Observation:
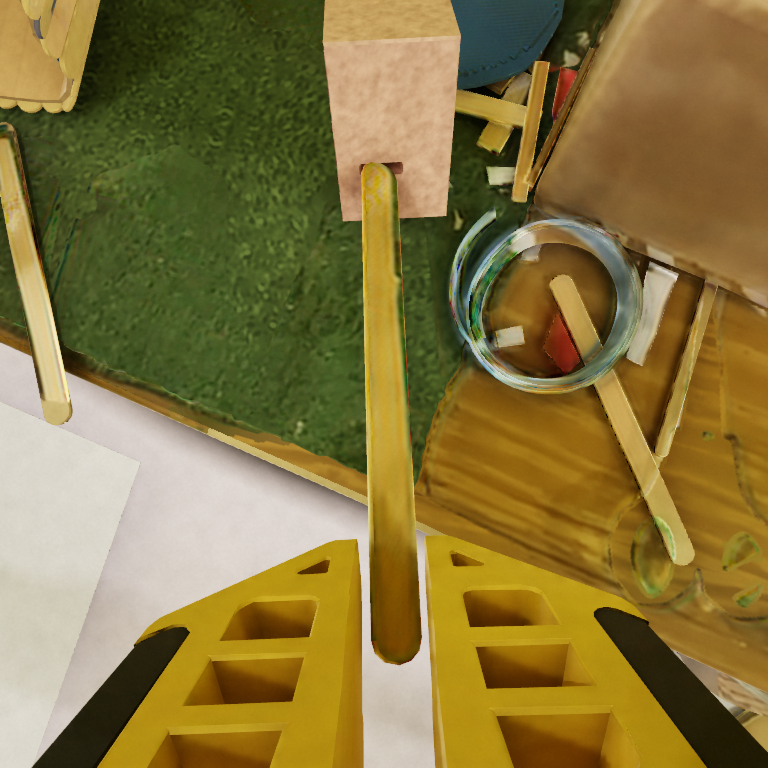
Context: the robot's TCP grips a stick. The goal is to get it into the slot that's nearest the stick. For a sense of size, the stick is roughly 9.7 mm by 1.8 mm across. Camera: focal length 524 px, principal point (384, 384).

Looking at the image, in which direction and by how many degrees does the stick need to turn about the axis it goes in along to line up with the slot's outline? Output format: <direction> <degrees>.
counterclockwise 27
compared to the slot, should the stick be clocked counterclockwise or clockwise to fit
counterclockwise
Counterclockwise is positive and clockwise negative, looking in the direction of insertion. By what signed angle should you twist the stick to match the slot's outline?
+27°
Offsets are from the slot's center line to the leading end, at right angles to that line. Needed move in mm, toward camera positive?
-2 mm
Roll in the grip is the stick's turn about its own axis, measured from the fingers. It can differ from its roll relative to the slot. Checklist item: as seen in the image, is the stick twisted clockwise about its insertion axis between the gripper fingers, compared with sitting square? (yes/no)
Yes
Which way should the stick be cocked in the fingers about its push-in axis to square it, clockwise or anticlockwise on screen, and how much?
anticlockwise, 28°
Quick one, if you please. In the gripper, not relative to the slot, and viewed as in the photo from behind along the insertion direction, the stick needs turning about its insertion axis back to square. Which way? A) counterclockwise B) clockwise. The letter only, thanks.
A
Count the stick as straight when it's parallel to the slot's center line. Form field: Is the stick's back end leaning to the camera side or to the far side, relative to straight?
The back end leans 13° to the far side.
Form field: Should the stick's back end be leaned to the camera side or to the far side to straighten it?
The back end should be leaned 13° to the camera side.
